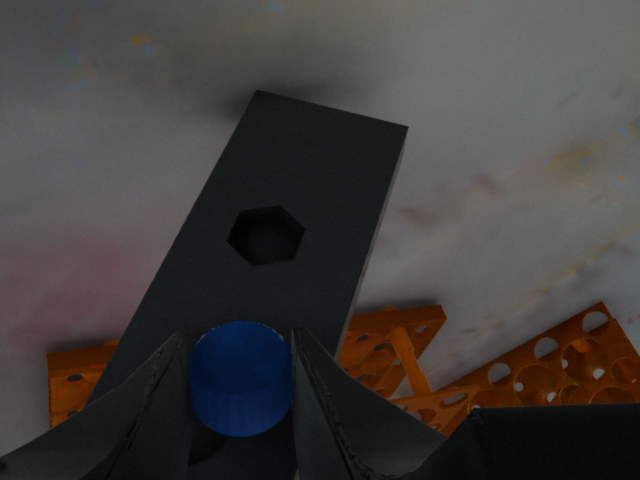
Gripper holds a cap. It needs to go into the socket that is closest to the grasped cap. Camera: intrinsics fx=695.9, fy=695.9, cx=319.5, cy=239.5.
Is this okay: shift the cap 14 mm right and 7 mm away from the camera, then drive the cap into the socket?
Not yet. That move goes the wrong way. Swing the cap's tail end 11° toward the camera, pivoting on its leading end. Shift the cap 14 mm left and 7 mm away from the camera. Then slide it straight in.
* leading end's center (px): (242, 392)
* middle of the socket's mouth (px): (185, 417)
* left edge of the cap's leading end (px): (192, 402)
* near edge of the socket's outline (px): (192, 464)
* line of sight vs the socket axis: 24°
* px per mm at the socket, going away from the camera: 3.9
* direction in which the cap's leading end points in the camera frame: [-0.03, 0.74, 0.67]
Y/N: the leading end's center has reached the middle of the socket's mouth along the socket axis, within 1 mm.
no
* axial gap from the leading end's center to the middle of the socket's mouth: 23 mm
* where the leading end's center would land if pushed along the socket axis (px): (246, 432)
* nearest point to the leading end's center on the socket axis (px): (173, 375)
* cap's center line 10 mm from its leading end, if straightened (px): (240, 371)
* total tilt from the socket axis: 11°
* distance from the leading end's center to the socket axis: 16 mm
